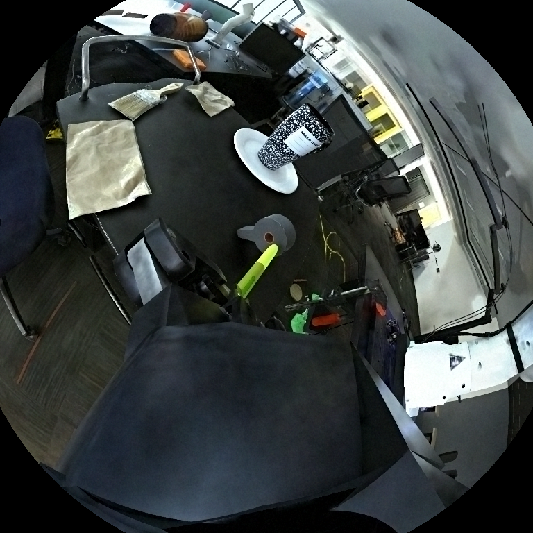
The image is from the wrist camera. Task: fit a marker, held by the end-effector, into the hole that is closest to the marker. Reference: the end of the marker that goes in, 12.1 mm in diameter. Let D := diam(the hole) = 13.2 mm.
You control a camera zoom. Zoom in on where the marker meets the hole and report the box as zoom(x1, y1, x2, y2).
zoom(230, 200, 330, 300)
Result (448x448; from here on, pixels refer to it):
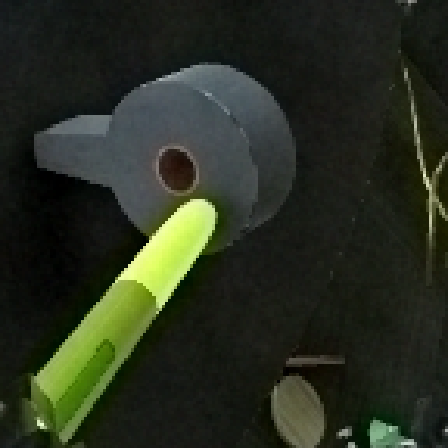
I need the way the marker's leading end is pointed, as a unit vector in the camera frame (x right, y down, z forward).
[0.35, -0.48, 0.81]
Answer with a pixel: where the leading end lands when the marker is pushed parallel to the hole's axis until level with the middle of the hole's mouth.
(226, 198)
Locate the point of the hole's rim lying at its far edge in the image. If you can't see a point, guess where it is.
(161, 179)
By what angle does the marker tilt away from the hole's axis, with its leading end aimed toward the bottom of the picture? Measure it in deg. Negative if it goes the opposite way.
-10
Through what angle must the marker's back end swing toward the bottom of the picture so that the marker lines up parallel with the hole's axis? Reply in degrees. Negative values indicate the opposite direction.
-10
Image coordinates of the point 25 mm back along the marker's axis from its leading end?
(170, 253)
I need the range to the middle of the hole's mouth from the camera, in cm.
27.4 cm
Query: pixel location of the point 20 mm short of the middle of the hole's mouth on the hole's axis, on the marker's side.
(136, 191)
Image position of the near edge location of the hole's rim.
(191, 161)
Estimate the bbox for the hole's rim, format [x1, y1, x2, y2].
[158, 149, 195, 191]
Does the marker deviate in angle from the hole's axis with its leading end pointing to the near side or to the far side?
Far side
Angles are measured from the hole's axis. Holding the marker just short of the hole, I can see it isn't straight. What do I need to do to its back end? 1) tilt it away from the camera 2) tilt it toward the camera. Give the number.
1
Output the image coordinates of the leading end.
(201, 213)
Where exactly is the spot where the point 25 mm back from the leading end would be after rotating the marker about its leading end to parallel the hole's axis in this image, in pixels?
(149, 245)
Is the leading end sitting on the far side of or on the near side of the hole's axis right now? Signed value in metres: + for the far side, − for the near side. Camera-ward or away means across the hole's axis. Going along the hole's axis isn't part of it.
-0.0109
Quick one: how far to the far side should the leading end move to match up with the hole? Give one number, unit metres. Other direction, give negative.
0.0109
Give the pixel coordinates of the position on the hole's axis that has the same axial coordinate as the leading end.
(150, 184)
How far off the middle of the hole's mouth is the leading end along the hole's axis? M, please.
0.0134 m
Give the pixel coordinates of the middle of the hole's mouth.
(176, 170)
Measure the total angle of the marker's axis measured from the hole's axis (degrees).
14°
